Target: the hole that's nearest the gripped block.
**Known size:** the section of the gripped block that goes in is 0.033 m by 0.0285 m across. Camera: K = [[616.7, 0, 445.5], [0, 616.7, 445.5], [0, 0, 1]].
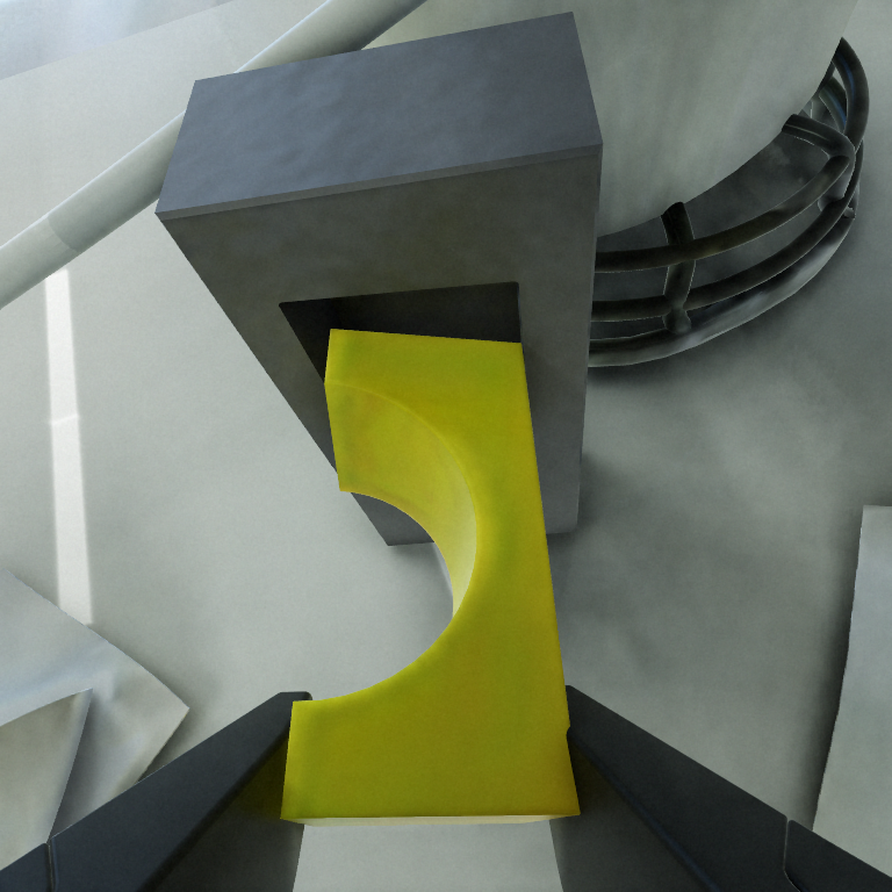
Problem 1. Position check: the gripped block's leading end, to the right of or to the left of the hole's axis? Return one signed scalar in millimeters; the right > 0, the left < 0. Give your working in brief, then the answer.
Leading end at [422, 397], hole at [421, 369]
Gap along the axis ≈ 1.3 mm
Pushed straight in, it lands at [422, 390]
Its miss has a component of 1.8 px to the right
Scale that way ≈ 6.05 px/mm
Offset = 1.8 / 6.05 = 0.3 mm
=> 0.3
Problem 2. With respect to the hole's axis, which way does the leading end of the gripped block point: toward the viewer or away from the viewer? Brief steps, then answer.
Leading end at [422, 397]
50 mm back along its center line: [423, 717]
If it were straight, that would be at [424, 720]
The difference has a component of 2.3 px toward the viewer
At about 0.83 px/mm, that's 2.3 / 0.83 = 2.8 mm
Its tail end leans asin(2.8 / 50) = 3° that way, so its leading end points away from the viewer
=> away
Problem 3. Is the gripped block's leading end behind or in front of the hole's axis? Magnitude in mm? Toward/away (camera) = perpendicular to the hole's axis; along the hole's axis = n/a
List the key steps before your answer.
Leading end at [422, 397], hole at [421, 369]
Gap along the axis ≈ 1.3 mm
Pushed straight in, it lands at [422, 390]
Its miss has a component of 21.0 px away from the viewer
Scale that way ≈ 3.52 px/mm
Offset = 21.0 / 3.52 = 6.0 mm
=> 6.0 mm behind
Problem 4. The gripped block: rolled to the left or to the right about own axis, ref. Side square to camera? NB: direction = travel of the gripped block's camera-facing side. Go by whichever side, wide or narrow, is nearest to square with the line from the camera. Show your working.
Across its leading end, its midline runs from [337, 394] to [506, 399]
Square to the camera, that would run from [338, 397] to [506, 397]
So it's rolled about 3° to the right
=> right
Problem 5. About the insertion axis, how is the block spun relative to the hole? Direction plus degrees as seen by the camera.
CW 14°
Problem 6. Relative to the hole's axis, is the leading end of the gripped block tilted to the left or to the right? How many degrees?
0°
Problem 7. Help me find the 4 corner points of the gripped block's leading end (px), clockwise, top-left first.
[330, 326], [524, 334], [492, 450], [343, 446]
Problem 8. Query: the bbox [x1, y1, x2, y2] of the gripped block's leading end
[330, 326, 524, 450]
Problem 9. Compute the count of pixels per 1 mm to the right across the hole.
6.2
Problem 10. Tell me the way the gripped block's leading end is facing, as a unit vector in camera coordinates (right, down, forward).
[-0.02, -0.84, 0.54]
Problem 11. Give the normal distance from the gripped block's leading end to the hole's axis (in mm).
6.0
